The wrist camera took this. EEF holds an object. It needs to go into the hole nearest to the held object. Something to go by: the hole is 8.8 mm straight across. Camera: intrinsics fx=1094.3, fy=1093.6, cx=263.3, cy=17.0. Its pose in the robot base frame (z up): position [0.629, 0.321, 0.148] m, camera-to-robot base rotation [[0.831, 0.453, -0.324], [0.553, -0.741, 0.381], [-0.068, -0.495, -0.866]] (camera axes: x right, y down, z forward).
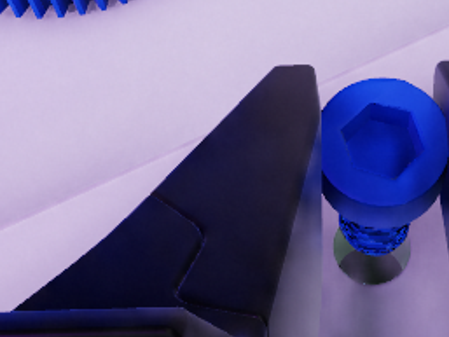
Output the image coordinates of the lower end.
[374, 220]

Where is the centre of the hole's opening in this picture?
[371, 246]

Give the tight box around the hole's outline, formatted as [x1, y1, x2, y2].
[334, 210, 409, 283]

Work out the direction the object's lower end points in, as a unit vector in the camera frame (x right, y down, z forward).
[0.07, 0.43, 0.90]

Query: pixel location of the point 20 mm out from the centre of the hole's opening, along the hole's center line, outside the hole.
[375, 185]

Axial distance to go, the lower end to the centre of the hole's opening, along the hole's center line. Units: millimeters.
3.8 mm

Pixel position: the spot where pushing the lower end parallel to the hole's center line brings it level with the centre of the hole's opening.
[373, 231]

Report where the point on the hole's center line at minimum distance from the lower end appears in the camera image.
[372, 236]

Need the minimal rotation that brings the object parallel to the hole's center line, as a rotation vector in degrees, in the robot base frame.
[-4, -2, 0]

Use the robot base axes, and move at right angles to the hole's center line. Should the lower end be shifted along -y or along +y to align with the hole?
-y

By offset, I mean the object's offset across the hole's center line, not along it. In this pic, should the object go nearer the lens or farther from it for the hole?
Nearer

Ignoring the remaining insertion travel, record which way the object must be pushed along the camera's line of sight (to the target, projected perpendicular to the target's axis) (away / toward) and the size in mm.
Toward, 1.9 mm

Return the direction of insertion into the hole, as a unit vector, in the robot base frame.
[0.00, 0.00, -1.00]

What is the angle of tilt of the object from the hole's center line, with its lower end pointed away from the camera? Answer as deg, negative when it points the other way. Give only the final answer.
4
